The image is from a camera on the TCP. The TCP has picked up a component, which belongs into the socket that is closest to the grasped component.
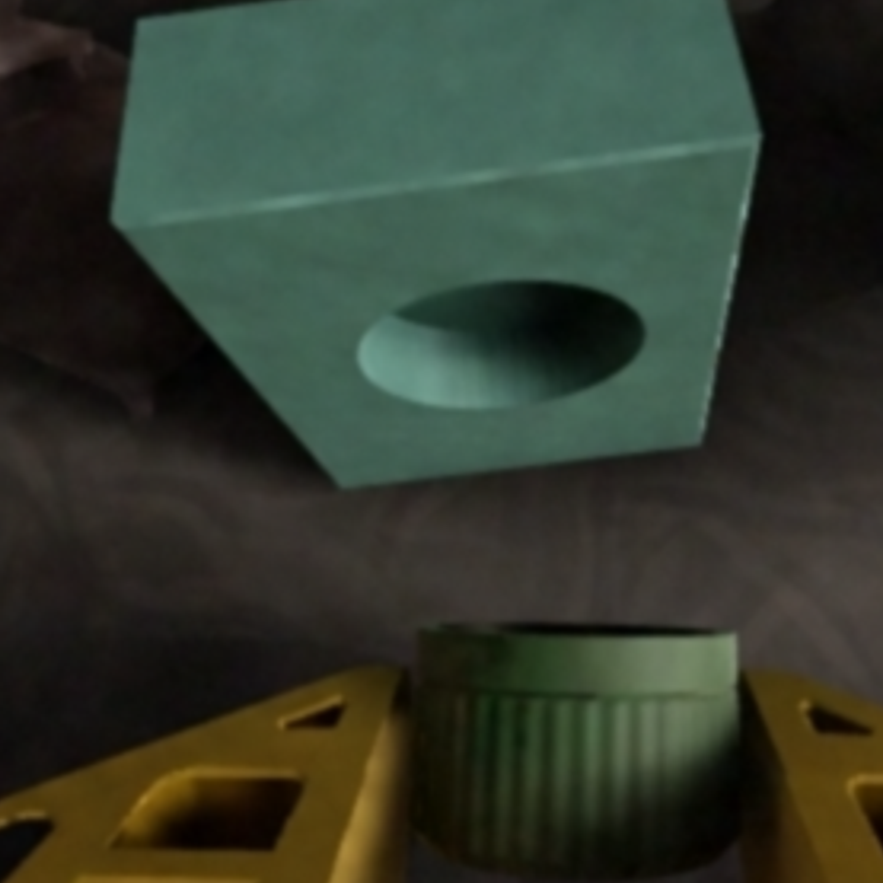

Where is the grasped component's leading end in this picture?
(574, 628)

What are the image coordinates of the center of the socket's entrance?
(503, 352)

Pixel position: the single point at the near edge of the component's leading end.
(574, 637)

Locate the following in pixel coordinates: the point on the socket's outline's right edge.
(645, 337)

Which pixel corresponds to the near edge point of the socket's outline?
(493, 281)

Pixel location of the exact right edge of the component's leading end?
(732, 631)

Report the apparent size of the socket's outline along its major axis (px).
288

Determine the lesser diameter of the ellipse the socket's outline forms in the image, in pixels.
126

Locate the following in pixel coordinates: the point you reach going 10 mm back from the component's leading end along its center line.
(573, 748)

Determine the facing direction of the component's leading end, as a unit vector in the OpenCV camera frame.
[0.02, -0.96, 0.29]

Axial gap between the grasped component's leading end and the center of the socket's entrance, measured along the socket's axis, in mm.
28.6 mm

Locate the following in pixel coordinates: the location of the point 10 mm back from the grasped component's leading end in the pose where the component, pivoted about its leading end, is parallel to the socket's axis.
(588, 749)

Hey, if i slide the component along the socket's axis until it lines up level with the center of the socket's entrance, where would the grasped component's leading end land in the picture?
(541, 347)

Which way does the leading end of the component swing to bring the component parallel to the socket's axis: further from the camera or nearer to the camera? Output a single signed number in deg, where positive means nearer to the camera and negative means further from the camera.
-12

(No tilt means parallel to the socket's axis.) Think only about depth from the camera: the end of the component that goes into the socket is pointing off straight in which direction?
Toward the camera
